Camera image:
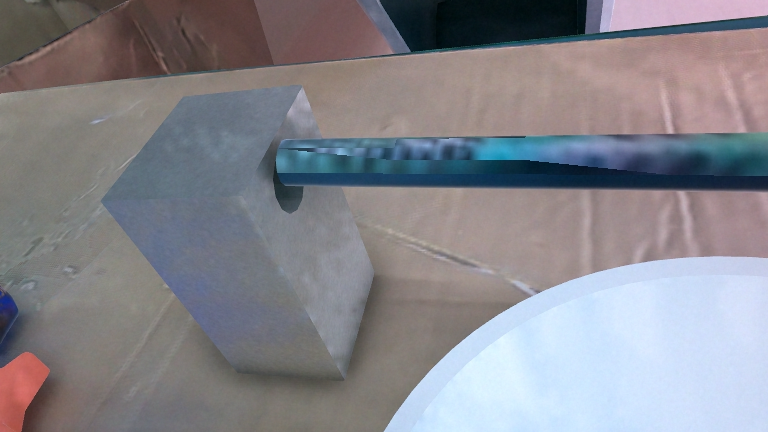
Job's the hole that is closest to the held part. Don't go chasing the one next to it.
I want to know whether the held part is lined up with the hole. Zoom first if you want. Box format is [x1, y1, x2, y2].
[170, 0, 470, 300]
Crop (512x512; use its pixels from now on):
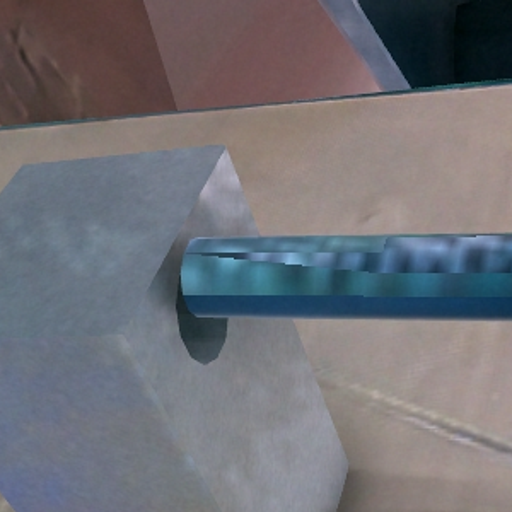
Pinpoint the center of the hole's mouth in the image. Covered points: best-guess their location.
(203, 309)
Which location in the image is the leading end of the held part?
(198, 277)
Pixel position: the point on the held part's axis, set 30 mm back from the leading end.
(426, 277)
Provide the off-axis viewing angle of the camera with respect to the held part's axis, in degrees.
65.2°
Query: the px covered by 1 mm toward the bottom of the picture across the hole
7.3
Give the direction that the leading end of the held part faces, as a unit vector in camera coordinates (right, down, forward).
[-0.97, -0.02, 0.26]
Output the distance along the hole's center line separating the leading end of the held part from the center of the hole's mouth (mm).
3 mm
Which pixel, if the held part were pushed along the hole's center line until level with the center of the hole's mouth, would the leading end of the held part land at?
(177, 278)
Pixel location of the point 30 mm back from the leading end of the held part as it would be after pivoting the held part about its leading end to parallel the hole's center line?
(422, 264)
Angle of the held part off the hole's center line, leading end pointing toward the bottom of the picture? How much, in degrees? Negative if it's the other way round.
-2.9
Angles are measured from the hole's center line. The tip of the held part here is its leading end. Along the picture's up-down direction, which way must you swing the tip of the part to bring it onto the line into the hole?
Downward
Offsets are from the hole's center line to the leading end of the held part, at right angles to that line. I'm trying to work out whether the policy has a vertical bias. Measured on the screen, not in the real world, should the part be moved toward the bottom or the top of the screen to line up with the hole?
Bottom
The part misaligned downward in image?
No
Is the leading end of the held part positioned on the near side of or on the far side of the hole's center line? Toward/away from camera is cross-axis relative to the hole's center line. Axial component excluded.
Near side
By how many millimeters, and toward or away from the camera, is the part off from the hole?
7 mm toward the camera.
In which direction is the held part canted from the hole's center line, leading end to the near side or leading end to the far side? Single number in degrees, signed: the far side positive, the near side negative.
-3.1
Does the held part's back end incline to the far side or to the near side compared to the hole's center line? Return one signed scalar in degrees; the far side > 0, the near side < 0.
3.1
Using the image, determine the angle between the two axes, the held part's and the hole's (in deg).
4.3°
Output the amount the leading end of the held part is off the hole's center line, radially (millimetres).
8 mm
